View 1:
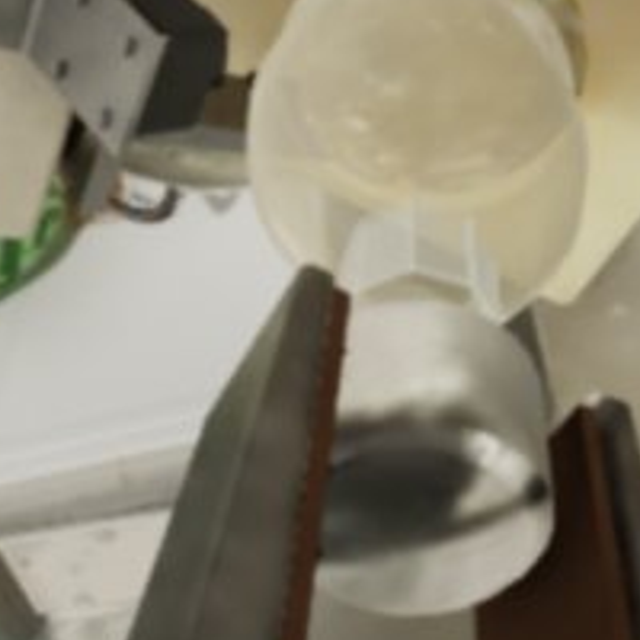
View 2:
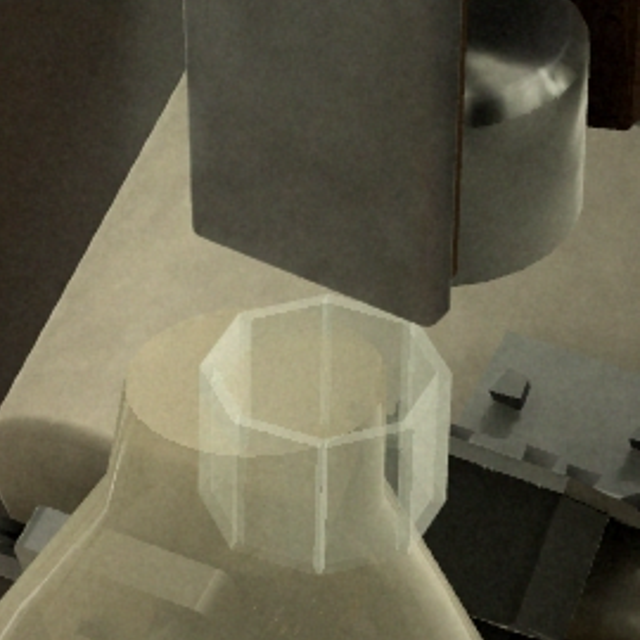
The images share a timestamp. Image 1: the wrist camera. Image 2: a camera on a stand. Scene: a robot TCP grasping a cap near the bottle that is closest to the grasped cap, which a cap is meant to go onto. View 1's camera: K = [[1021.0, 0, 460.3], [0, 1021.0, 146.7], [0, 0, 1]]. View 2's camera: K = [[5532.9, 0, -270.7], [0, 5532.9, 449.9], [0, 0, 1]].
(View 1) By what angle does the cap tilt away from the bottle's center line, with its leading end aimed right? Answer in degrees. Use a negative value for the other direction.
0
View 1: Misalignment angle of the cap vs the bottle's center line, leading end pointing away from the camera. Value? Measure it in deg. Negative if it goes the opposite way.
-1
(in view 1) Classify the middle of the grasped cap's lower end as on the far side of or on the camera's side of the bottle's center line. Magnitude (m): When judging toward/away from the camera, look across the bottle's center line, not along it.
Camera's side, 0.009 m
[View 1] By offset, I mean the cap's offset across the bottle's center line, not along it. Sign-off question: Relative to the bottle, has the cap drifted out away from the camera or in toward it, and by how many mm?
In toward the camera, 9 mm
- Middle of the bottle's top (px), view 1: (415, 332)
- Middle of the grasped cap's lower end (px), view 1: (415, 397)
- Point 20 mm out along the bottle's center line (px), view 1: (411, 437)
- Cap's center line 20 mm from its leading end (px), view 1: (411, 537)
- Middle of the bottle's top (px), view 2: (326, 368)
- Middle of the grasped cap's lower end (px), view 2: (425, 194)
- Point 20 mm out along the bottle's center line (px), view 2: (331, 204)
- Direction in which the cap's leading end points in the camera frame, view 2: [0.06, 0.78, 0.62]
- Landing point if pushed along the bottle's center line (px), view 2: (417, 377)
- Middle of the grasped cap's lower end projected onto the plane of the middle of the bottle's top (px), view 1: (420, 282)
